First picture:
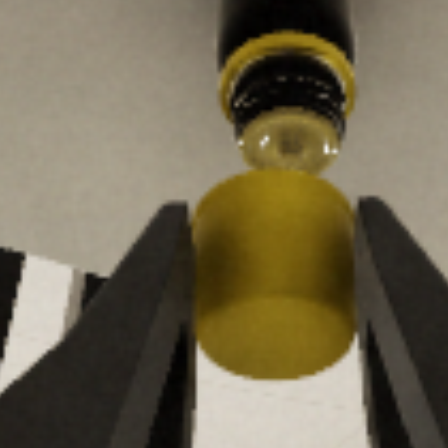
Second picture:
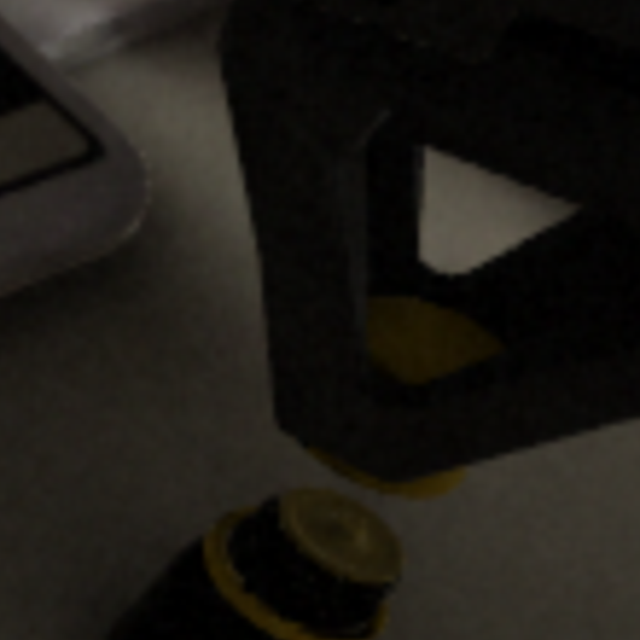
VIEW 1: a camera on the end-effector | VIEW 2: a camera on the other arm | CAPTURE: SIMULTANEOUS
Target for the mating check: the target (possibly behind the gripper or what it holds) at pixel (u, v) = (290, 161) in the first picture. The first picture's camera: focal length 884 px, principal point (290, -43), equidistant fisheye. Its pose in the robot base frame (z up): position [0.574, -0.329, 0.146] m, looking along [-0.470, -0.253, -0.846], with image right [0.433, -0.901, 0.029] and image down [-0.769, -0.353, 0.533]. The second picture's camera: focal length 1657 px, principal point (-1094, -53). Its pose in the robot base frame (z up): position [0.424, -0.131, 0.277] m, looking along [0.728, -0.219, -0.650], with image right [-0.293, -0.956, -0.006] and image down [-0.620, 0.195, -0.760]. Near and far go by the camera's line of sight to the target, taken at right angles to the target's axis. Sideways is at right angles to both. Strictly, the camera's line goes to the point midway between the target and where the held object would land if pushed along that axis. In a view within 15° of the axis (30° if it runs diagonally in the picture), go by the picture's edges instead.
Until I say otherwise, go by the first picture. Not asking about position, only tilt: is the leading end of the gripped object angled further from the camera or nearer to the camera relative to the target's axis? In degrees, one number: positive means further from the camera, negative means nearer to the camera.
3
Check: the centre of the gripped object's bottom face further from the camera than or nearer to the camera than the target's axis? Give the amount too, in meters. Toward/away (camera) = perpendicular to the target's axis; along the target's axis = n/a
0.0067 m nearer
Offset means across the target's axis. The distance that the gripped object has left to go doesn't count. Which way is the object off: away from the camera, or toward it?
toward
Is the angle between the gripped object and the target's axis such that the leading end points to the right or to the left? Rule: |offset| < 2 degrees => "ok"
ok
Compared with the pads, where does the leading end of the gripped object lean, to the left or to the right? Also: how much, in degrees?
0 degrees
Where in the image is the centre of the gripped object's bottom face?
(274, 226)
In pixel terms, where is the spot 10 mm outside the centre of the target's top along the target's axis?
(292, 210)
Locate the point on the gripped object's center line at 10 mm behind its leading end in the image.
(275, 284)
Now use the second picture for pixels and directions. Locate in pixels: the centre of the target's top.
(353, 521)
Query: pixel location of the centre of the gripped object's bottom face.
(367, 432)
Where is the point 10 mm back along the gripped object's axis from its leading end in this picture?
(403, 389)
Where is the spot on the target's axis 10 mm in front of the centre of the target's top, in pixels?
(392, 484)
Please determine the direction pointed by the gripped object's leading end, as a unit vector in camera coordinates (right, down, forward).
[0.04, 0.78, 0.62]
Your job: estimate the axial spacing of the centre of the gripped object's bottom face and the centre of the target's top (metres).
0.0187
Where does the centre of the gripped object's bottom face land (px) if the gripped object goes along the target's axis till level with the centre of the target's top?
(296, 503)
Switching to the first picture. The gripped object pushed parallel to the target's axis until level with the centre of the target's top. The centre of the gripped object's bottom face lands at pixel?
(272, 130)
